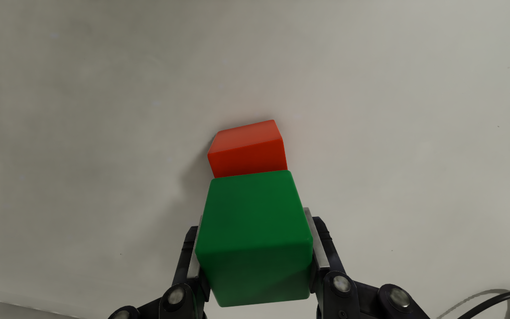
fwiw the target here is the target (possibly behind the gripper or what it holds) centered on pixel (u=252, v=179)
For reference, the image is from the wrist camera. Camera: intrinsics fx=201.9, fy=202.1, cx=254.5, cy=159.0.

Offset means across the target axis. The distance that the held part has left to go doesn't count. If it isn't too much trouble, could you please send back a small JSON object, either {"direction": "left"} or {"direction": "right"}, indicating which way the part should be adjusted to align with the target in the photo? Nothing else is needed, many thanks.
{"direction": "left"}
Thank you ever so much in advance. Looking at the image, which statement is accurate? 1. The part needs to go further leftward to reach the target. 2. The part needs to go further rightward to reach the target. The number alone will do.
1
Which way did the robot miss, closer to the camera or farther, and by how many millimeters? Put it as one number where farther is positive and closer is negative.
+14.4 mm
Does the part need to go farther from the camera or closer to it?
Closer to the camera, by 14.4 mm.
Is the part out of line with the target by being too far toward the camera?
No
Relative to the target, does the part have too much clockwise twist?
Yes.
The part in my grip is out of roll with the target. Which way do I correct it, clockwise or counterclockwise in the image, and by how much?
Counterclockwise, by 5°.
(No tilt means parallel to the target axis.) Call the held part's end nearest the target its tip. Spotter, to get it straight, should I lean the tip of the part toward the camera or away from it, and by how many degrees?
Away from the camera, 7°
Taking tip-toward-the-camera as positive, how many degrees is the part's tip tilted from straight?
7 degrees
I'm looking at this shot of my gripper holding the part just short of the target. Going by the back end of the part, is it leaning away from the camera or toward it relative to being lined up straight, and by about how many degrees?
Away from the camera, 7°
